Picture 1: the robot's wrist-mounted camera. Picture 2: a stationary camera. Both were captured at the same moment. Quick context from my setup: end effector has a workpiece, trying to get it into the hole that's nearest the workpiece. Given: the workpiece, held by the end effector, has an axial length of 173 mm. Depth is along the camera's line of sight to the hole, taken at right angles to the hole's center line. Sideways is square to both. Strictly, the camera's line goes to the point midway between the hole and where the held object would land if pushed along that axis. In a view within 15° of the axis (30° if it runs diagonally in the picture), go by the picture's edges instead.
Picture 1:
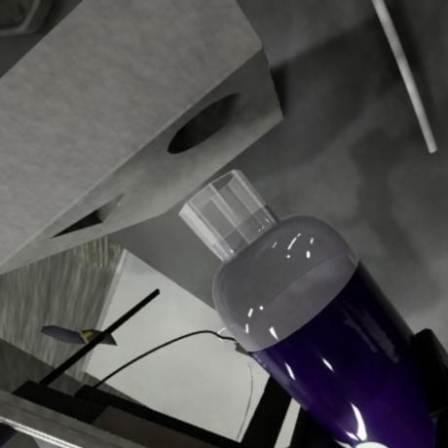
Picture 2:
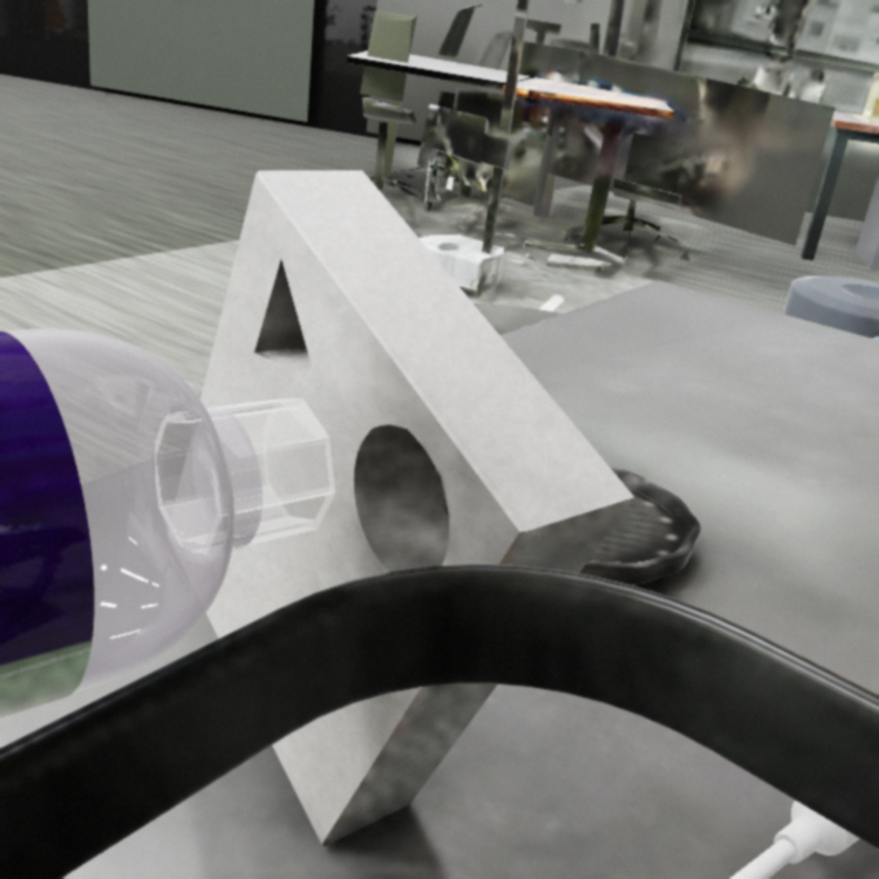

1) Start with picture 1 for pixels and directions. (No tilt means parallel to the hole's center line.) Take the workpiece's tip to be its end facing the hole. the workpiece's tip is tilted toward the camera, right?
no

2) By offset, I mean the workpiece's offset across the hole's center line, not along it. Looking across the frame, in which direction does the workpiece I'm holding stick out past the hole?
To the left.
